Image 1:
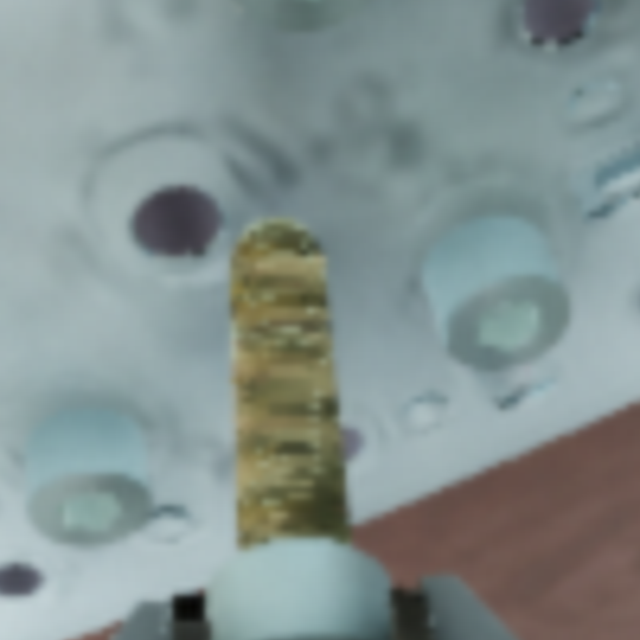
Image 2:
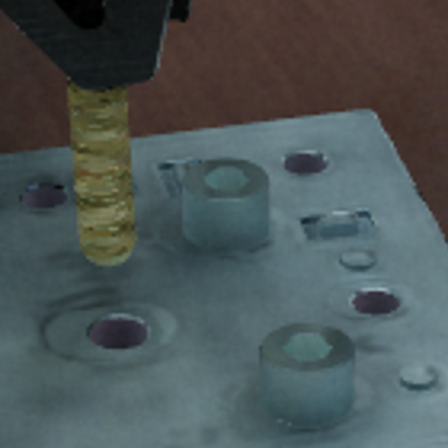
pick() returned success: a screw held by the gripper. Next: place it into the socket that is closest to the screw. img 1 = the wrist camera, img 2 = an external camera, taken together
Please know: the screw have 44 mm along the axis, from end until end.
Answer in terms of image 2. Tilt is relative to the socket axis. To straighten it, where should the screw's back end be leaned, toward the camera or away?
It should be leaned away from the camera.
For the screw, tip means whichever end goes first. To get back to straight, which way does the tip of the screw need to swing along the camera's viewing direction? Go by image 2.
Toward the camera
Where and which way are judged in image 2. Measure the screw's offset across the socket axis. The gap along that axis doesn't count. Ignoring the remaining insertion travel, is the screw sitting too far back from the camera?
Yes.
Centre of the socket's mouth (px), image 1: (178, 224)
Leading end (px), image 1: (278, 243)
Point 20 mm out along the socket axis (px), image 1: (203, 386)
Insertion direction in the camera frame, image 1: [-0.17, -0.62, 0.76]
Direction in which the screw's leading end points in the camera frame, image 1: [-0.06, -0.63, 0.78]
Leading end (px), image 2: (107, 252)
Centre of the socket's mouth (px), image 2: (118, 331)
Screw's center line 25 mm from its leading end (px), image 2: (97, 104)
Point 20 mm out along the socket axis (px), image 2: (115, 206)
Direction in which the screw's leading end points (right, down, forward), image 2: [0.06, 0.77, 0.63]
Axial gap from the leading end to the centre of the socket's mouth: 7.7 mm
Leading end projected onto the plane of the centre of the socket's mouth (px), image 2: (109, 299)
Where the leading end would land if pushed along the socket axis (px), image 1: (264, 187)
